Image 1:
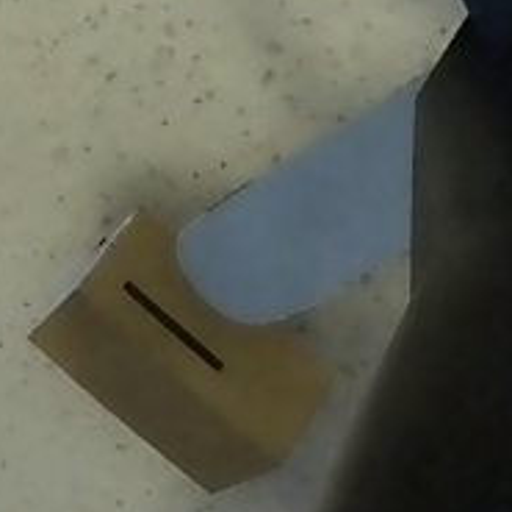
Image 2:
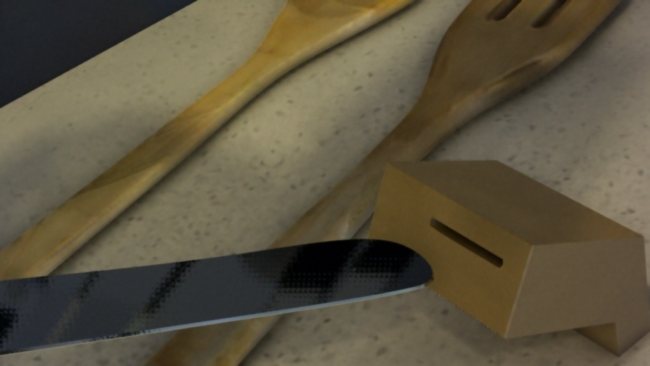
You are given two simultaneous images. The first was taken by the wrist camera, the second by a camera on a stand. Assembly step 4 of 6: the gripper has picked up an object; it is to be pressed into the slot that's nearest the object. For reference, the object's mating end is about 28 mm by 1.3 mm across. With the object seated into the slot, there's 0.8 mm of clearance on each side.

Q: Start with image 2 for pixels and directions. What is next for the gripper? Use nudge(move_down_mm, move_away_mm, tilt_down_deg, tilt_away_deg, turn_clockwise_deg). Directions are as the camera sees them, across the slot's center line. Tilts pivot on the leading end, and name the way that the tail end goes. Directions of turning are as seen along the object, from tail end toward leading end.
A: nudge(-3.2, -0.1, -4, -6, -4)
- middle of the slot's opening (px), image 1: (174, 327)
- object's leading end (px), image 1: (200, 294)
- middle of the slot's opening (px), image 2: (465, 242)
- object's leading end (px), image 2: (422, 257)
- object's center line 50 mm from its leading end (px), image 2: (264, 284)
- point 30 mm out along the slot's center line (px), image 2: (386, 248)
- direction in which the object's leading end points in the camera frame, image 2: [0.82, -0.10, 0.56]
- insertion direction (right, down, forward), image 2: [0.76, -0.02, 0.65]
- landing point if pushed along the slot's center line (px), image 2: (466, 253)
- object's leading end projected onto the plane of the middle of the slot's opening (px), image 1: (175, 313)

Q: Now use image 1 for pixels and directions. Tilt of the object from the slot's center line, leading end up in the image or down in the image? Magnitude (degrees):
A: down, 5 degrees

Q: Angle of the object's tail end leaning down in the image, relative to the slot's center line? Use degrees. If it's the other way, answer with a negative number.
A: -5
